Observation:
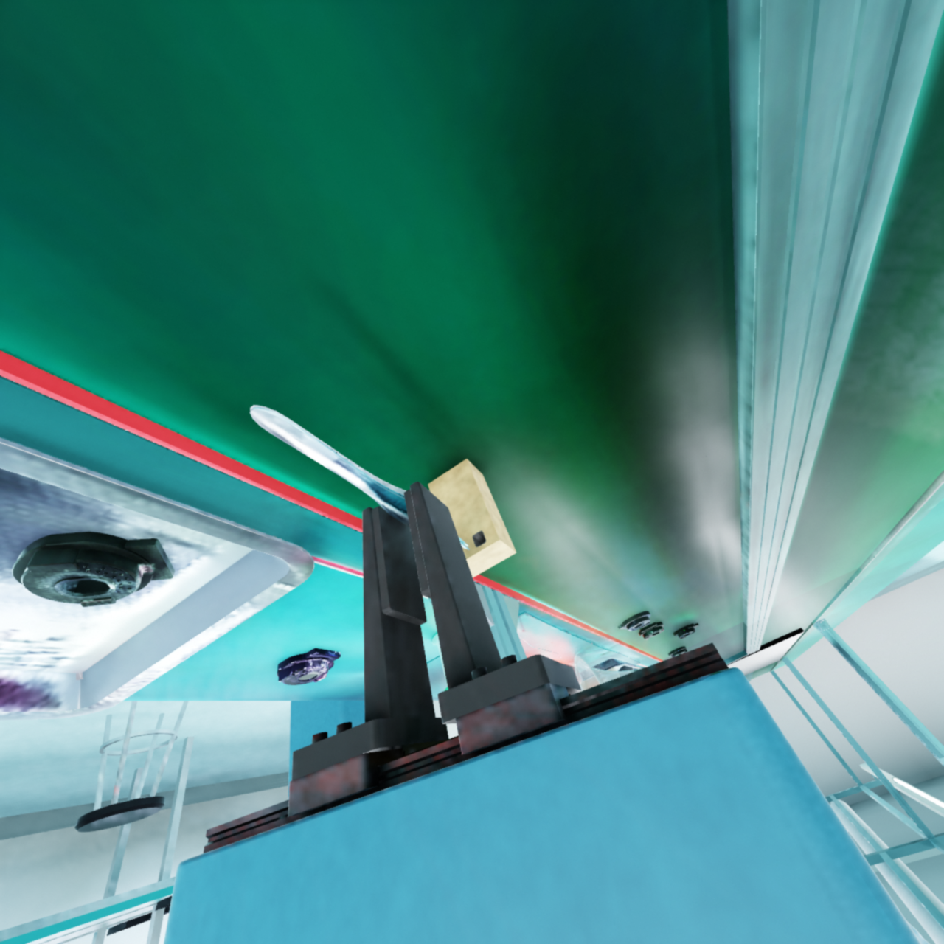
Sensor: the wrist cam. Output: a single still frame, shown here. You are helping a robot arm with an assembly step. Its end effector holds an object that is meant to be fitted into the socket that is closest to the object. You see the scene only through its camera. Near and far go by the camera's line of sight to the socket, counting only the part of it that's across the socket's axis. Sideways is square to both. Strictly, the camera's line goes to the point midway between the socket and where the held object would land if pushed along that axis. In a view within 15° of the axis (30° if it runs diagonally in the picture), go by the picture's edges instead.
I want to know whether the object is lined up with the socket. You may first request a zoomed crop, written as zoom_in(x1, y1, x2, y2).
zoom_in(440, 510, 540, 610)
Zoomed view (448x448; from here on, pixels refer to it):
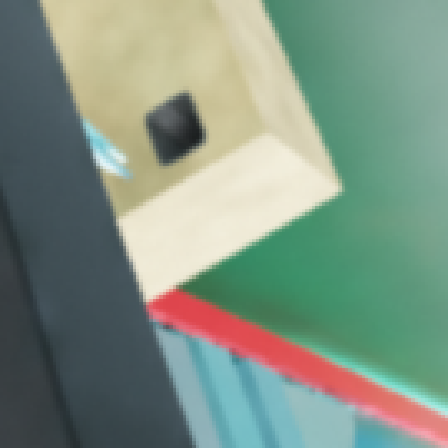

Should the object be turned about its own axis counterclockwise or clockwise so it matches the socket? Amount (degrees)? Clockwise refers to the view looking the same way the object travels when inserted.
counterclockwise, 2°

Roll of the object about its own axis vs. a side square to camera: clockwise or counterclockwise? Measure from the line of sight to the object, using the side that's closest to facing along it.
clockwise

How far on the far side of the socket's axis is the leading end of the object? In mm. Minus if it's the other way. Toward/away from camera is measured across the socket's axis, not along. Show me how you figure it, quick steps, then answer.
Leading end at [127, 167], socket at [175, 128]
Gap along the axis ≈ 1.7 mm
Pushed straight in, it lands at [134, 172]
Its miss has a component of 10.0 px to the far side
Scale that way ≈ 6.93 px/mm
Offset = 10.0 / 6.93 = 1.4 mm
Answer: 1.4

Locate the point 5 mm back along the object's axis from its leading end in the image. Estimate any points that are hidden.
[108, 155]

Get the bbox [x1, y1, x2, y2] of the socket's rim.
[145, 91, 205, 166]

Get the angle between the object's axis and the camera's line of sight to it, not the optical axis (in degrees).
30°

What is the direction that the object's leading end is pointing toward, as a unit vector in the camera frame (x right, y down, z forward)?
[0.42, 0.44, 0.80]
